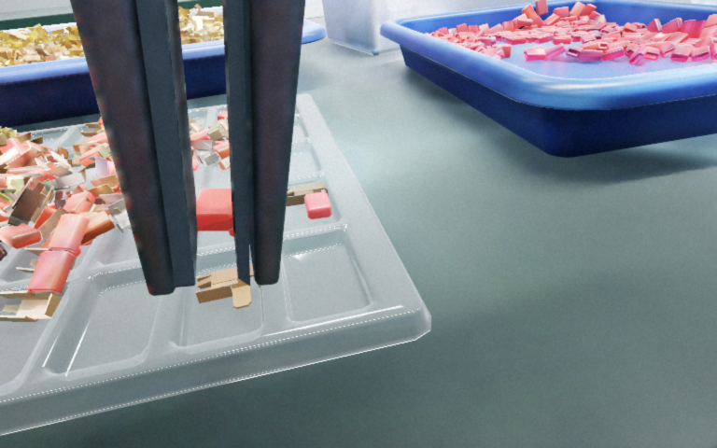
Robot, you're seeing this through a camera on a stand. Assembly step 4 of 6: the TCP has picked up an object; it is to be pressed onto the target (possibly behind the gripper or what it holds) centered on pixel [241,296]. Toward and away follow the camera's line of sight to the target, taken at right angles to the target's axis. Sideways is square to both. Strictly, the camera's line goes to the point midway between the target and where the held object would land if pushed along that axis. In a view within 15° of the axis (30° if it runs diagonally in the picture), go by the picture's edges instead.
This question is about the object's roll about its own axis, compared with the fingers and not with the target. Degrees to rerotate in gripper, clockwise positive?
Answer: -7°
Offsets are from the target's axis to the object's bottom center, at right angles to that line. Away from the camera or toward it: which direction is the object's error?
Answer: Toward the camera.
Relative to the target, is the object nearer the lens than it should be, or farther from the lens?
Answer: Nearer
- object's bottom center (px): x=216, y=219
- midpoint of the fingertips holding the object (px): x=215, y=249
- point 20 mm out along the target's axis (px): x=222, y=226
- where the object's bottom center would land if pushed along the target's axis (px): x=242, y=311
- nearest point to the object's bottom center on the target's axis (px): x=216, y=206
